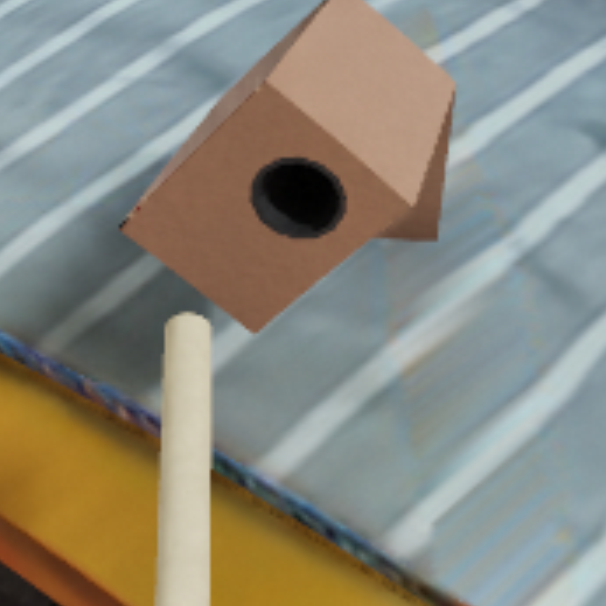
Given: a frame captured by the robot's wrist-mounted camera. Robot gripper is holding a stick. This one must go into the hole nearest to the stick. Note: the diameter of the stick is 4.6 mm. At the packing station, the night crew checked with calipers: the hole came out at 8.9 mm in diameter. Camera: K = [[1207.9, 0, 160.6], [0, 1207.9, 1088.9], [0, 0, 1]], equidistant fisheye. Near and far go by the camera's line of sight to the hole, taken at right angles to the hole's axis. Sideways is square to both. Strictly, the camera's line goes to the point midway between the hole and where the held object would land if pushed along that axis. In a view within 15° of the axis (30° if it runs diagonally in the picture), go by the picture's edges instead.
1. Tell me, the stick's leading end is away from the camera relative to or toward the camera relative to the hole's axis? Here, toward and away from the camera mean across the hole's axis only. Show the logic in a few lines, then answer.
Leading end at (188, 323), hole at (297, 198)
Gap along the axis ≈ 18.8 mm
Pushed straight in, it lands at (232, 245)
Its miss has a component of 70.4 px away from the camera
Scale that way ≈ 7.65 px/mm
Offset = 70.4 / 7.65 = 9.2 mm
Answer: away
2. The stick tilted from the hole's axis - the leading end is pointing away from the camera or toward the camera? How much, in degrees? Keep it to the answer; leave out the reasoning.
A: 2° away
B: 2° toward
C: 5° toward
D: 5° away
C
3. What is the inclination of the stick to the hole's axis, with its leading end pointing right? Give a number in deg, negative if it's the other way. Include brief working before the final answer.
Leading end at (188, 323)
30 mm back along its center line: (183, 551)
If it were straight, that would be at (94, 497)
The difference has a component of 105.3 px right
At about 11.82 px/mm, that's 105.3 / 11.82 = 8.9 mm
Its back end leans asin(8.9 / 30) = 17° that way, so its leading end points left
Answer: -17
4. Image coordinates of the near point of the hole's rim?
(316, 168)
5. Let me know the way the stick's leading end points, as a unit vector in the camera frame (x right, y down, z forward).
[0.02, -0.98, 0.20]
